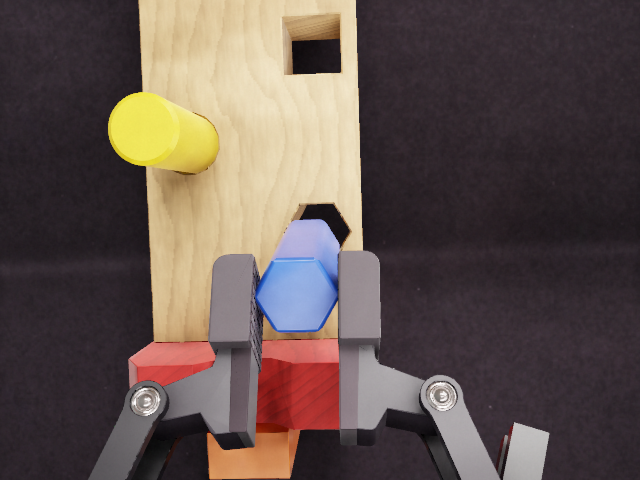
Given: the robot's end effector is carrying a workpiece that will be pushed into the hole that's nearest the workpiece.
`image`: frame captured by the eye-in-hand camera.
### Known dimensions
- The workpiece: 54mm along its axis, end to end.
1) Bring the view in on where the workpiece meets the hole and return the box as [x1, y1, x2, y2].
[240, 140, 410, 310]
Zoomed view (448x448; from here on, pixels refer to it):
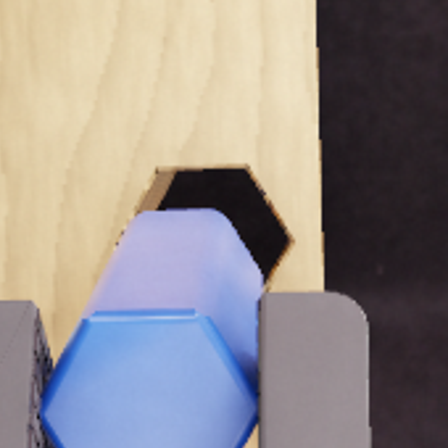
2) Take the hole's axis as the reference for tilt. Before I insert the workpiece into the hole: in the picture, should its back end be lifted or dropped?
Lifted
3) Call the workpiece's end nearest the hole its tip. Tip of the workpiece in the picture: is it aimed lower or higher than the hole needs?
higher
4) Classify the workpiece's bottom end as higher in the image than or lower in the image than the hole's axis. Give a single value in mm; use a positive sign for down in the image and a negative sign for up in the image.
3.7
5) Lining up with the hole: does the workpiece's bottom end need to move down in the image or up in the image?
Up
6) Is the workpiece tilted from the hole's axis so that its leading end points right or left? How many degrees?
1° left
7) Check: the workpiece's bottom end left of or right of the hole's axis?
Left
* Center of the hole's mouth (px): (206,244)
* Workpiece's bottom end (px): (181,282)
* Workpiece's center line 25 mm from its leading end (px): (168,332)
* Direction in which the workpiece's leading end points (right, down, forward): [0.03, -0.16, 0.99]
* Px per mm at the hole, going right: 9.8
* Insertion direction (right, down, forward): [0.05, -0.06, 1.00]
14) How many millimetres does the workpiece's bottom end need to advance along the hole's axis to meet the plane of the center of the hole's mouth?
Can't tell exactly from nearly end-on: about 0 to 13 mm. A look from the side would settle it.
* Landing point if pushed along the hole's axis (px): (182,280)
